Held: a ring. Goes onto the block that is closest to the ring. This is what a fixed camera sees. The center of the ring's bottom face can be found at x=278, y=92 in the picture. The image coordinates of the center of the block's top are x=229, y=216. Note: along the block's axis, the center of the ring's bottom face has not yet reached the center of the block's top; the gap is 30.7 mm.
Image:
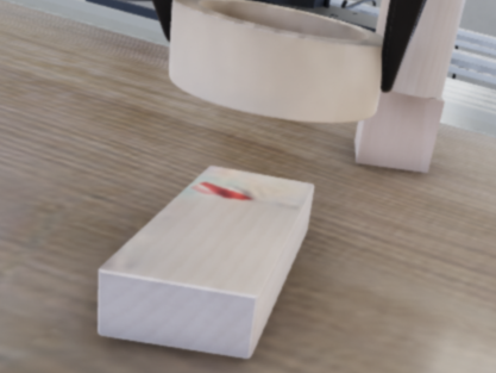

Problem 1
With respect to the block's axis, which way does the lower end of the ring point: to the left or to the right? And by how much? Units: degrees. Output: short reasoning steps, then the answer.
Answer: Lower end at x=278, y=92
10 mm back along its center line: x=283, y=43
If it were straight, that would be at x=283, y=43
The difference has a component of 0.8 px to the right
At about 5.13 px/mm, that's 0.8 / 5.13 = 0.2 mm
Its tail end leans asin(0.2 / 10) = 1° that way, so its lower end points to the left
So: 1° left

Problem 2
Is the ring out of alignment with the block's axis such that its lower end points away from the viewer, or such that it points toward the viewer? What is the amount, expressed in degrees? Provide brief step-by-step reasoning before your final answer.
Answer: If it were straight, the ring would be seen about 76° from end-on
It's seen about 77° from end-on
Its tail end leans 77 - 76 = 1° away from the viewer, so its lower end points toward the viewer
So: 1° toward

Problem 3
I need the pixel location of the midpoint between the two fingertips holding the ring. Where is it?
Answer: x=290, y=69

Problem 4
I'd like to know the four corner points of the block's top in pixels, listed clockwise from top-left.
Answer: x=94, y=268, x=208, y=162, x=316, y=183, x=259, y=296

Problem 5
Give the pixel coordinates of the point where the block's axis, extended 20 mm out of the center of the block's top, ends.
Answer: x=235, y=133

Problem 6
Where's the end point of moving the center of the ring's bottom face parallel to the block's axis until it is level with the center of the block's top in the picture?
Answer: x=264, y=223
